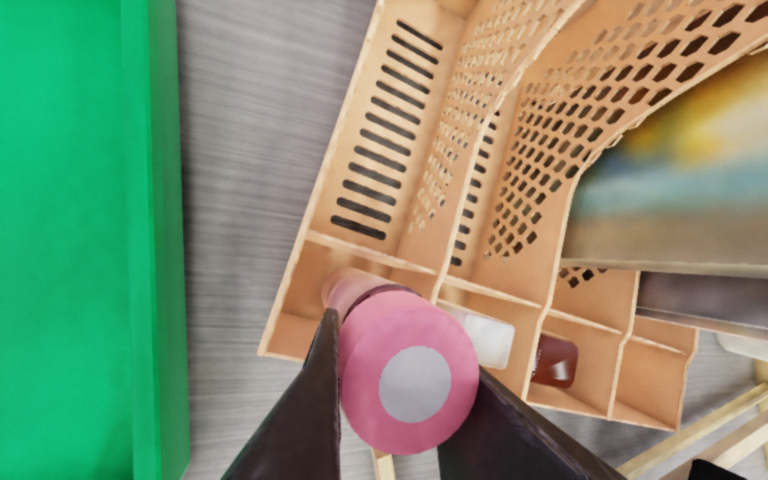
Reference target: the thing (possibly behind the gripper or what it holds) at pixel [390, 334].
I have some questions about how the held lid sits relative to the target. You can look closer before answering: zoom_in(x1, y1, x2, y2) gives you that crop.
zoom_in(290, 230, 530, 470)
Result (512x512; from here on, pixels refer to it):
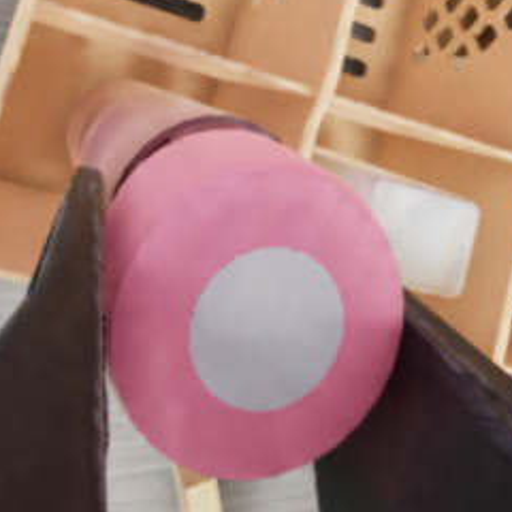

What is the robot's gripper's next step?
Tilt the held lid's rear end 4.5 deg right, pivoting on its leading end. Shift the held lid 1.0 mm right and 2.9 mm up in the image. Then push it straight on.

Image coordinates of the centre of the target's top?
x=213, y=223

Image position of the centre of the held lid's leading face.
x=221, y=253

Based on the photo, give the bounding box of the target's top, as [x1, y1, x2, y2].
[104, 114, 310, 333]

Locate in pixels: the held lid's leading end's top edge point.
x=222, y=128

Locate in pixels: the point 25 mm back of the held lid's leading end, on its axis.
x=268, y=328

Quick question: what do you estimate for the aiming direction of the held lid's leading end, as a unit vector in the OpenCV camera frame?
[-0.22, 0.00, 0.98]

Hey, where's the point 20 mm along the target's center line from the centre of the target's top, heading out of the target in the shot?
x=253, y=262

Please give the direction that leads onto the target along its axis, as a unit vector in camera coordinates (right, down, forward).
[-0.29, 0.04, 0.96]

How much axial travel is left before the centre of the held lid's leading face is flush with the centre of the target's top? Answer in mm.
7.8 mm

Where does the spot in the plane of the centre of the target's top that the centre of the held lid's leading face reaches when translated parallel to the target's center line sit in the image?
x=208, y=239
